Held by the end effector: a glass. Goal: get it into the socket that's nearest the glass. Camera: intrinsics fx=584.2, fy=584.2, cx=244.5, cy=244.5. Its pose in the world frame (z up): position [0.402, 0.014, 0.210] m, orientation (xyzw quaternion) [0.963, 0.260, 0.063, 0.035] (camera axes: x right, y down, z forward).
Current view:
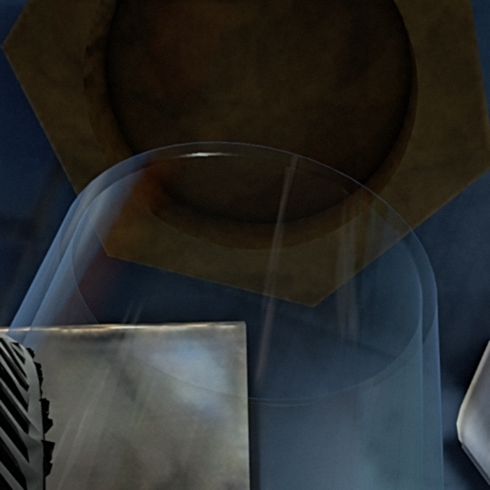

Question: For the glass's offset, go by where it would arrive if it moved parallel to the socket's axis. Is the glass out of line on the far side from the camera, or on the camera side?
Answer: On the far side from the camera, 24 mm.
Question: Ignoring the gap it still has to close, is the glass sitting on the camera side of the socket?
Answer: No
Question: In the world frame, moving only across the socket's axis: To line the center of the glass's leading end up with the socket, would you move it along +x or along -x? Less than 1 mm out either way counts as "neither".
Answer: -x
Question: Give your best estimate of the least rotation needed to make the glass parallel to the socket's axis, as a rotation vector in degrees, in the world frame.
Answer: [-11, -5, -3]
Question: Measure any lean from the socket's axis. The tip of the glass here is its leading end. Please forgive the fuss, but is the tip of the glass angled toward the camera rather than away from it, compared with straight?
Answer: Yes
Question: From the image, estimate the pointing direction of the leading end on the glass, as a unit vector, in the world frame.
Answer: [-0.09, 0.64, -0.76]
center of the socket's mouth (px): (244, 105)
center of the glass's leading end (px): (241, 299)
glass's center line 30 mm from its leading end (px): (209, 438)
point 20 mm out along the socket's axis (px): (229, 135)
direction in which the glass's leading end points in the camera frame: [0.17, -0.68, 0.72]
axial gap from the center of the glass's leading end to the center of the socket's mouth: 39 mm
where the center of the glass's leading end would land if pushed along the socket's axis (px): (265, 210)
